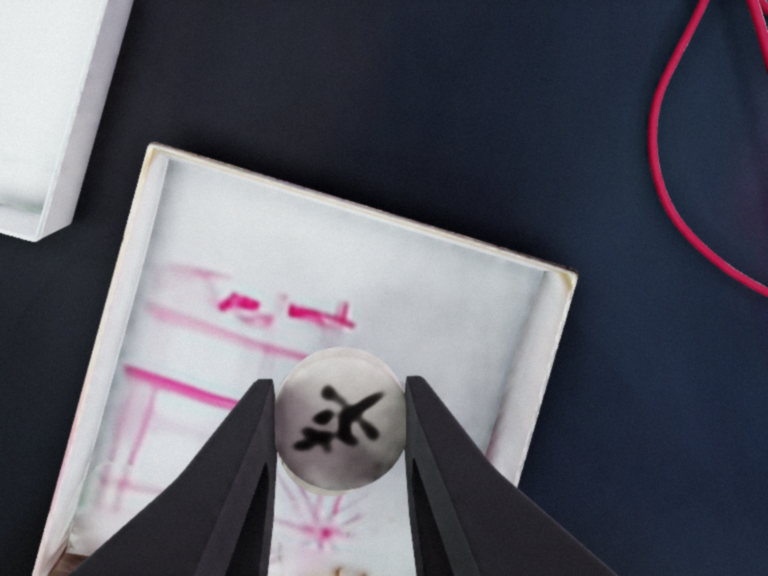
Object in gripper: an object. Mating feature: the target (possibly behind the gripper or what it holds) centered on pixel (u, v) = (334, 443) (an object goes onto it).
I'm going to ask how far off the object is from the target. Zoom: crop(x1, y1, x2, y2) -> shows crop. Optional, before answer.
crop(150, 156, 570, 576)
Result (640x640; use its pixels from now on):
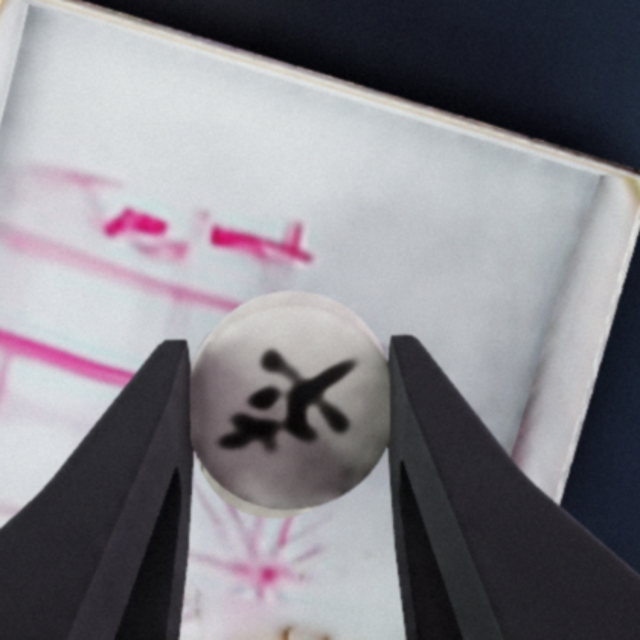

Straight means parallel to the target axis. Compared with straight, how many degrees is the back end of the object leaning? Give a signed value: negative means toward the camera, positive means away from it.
-2°

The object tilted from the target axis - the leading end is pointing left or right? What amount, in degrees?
right, 6°

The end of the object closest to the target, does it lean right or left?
It leans right.

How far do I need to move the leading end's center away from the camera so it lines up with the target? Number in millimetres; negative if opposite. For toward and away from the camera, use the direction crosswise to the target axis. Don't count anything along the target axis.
+12.0

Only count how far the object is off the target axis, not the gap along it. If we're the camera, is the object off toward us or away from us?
toward us
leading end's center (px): (291, 385)
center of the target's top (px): (281, 437)
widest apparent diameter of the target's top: 175 px
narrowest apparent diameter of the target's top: 161 px
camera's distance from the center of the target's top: 13.9 cm
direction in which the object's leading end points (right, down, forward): [-0.07, -0.07, 1.00]
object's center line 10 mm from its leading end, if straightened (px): (300, 408)
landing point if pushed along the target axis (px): (281, 357)
